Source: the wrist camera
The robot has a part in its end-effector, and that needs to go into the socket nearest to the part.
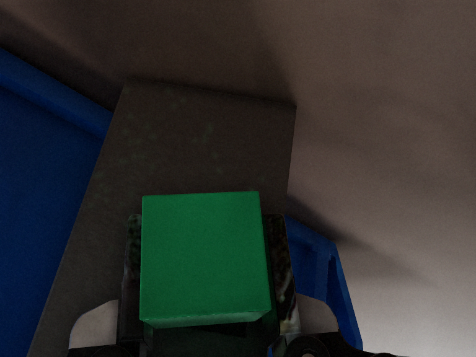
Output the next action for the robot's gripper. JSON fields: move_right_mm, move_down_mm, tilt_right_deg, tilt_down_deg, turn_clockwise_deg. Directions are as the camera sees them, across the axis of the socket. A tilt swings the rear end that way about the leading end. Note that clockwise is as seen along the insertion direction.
{"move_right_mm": -0.3, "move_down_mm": -0.1, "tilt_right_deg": -1, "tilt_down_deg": 0, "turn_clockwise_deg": 14}
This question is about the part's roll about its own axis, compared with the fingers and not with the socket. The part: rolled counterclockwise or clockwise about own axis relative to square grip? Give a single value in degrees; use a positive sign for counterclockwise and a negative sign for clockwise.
1.4
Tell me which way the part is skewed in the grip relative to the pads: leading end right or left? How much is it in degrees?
left, 0.4 degrees
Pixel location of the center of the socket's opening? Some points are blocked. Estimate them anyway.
(203, 274)
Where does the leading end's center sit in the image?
(204, 273)
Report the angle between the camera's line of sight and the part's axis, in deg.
10.9 degrees
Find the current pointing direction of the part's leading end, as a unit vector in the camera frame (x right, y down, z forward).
[-0.08, 0.42, 0.91]
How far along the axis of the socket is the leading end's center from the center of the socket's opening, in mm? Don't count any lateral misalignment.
Can't tell exactly when looking along the axis: roughly 0 to 13 mm. A side view would settle it.
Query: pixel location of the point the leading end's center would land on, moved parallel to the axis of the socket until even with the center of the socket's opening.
(204, 274)
